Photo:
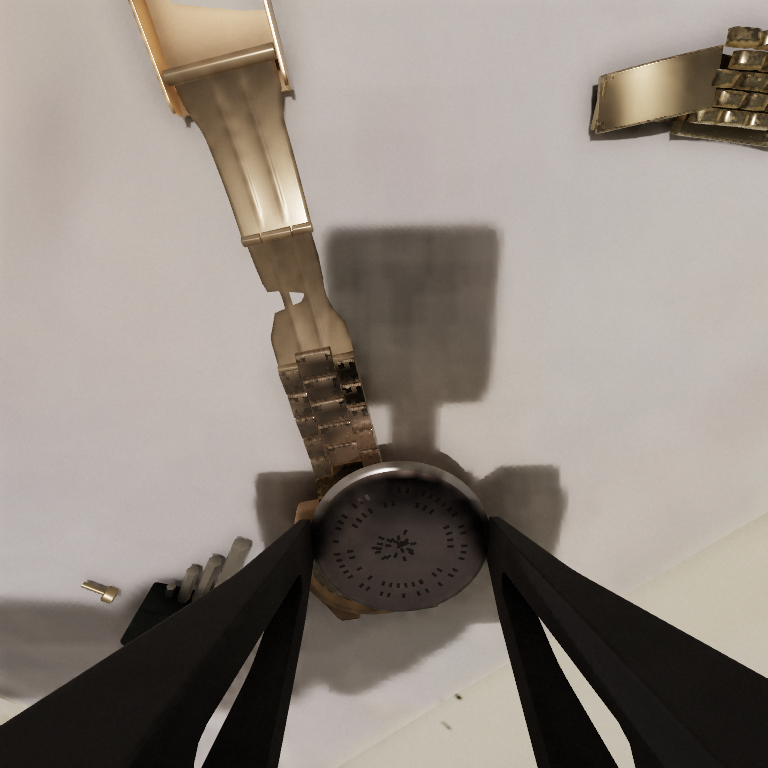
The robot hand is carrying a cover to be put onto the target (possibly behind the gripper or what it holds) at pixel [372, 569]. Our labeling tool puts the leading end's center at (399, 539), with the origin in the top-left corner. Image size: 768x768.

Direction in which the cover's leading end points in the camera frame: [0.01, -0.30, 0.95]
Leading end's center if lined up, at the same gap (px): (371, 596)
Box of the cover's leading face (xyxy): [310, 460, 489, 607]
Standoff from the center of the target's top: 9.9 mm
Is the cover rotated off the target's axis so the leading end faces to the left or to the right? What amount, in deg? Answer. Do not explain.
Right, 1°
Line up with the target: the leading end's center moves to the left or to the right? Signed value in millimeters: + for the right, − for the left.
-9.0
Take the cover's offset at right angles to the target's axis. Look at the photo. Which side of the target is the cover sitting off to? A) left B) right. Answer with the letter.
B
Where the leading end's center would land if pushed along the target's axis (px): (397, 514)
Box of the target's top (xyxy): [298, 515, 445, 615]
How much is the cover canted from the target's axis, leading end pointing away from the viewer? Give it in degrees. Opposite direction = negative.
+8
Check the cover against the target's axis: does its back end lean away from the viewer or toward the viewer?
Toward
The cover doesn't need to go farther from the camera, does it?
Yes, it does.
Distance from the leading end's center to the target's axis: 26.9 mm
